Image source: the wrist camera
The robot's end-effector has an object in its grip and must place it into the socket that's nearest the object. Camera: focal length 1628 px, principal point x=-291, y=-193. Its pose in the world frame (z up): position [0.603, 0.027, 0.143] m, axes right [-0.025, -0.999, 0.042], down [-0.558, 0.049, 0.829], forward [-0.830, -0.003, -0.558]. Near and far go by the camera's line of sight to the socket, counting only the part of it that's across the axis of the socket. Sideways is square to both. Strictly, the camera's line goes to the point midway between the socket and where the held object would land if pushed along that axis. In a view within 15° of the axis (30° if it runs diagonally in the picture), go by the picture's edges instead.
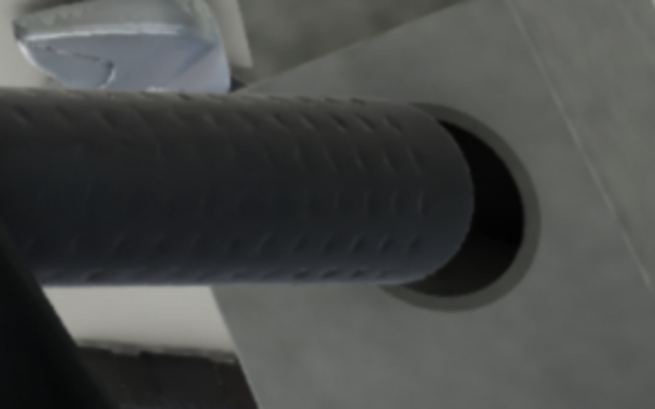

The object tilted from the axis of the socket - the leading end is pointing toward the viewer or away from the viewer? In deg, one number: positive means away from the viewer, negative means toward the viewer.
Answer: 0
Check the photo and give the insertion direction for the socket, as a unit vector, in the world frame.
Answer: [-0.64, -0.68, -0.36]
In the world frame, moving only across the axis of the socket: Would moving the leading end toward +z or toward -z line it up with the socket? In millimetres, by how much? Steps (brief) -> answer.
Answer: Move toward the bottom of the picture ≈ 3.8 mm, along [-0.19, -0.32, 0.93]
Move away from the viewer ≈ 3.2 mm, along [-0.74, 0.66, 0.08]
z: 3.8 × 0.93 + 3.2 × 0.08 = 3.8 mm
Answer: 3.8 mm +z
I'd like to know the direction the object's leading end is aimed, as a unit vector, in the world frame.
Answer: [-0.66, -0.73, -0.20]
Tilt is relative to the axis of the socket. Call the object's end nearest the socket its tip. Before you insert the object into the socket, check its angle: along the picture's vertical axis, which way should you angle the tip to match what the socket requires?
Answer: Up
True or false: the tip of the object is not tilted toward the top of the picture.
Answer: True
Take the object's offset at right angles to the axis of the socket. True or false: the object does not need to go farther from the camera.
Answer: False
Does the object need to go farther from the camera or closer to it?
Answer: Farther from the camera, by 3.2 mm.
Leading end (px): x=387, y=189
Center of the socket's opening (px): x=429, y=206
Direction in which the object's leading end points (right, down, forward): [0.73, 0.16, 0.66]
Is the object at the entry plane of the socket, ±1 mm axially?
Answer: No
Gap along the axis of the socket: 17.2 mm
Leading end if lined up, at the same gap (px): x=381, y=228
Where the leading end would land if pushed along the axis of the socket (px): x=435, y=170
